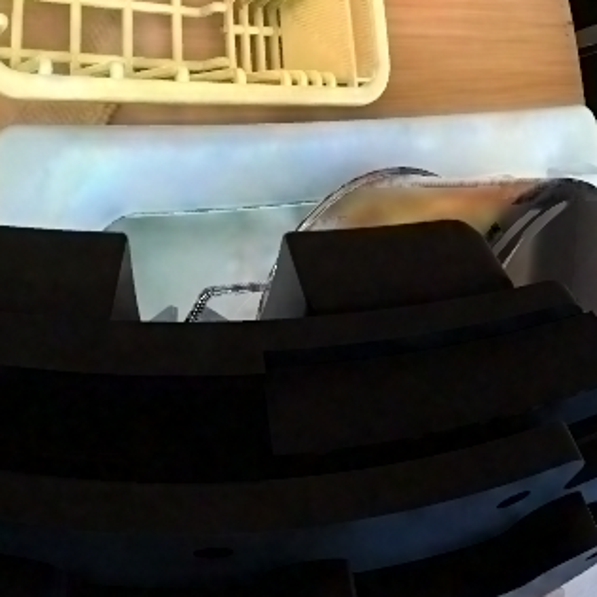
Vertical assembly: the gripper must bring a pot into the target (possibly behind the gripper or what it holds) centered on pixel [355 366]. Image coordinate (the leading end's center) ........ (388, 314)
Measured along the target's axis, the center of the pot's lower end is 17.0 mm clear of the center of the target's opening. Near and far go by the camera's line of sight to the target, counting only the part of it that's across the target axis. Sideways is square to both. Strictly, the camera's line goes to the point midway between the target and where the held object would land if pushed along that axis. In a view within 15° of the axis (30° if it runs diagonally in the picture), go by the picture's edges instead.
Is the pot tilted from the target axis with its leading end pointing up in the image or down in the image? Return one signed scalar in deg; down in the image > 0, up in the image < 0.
0

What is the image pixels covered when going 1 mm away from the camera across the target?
2.3

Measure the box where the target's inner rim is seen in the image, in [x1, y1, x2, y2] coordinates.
[86, 169, 526, 553]

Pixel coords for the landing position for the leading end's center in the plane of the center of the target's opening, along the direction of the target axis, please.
(361, 305)

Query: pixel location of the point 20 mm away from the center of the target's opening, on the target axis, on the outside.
(386, 382)

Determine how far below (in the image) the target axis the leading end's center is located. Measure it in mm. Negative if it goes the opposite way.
-20

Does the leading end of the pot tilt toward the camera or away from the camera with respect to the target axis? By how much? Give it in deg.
7° toward

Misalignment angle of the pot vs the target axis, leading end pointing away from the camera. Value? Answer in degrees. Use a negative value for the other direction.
-7
